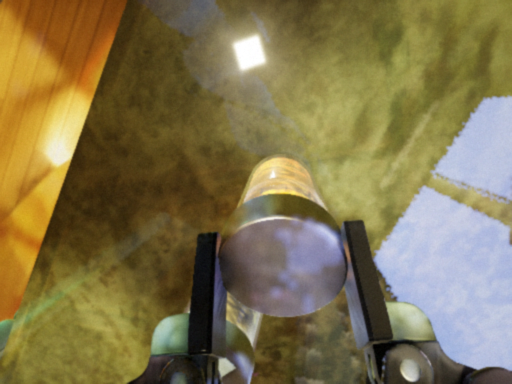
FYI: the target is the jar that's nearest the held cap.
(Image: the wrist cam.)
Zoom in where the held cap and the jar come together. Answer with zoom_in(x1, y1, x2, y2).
zoom_in(180, 160, 400, 380)
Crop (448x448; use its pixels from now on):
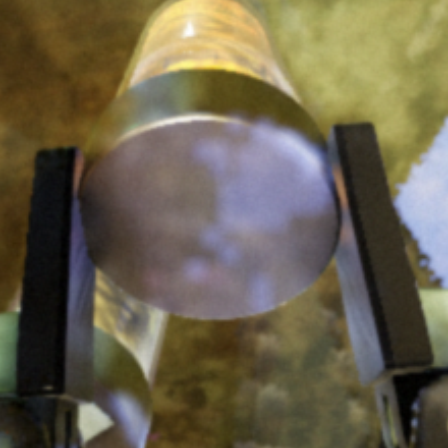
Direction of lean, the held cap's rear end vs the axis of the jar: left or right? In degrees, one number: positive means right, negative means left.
2.2
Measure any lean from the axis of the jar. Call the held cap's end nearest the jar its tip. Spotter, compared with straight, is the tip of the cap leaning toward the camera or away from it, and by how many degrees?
Toward the camera, 15.7°
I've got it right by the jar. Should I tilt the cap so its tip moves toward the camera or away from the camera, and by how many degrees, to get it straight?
Tip away from the camera, 15.7°
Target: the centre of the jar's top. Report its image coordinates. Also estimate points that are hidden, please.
(206, 157)
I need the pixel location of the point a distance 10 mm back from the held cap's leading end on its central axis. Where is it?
(204, 214)
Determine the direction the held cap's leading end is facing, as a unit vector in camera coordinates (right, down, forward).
[0.09, -0.48, 0.87]
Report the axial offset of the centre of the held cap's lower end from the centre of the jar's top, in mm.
8.2
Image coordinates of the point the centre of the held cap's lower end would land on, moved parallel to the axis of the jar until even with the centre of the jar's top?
(206, 160)
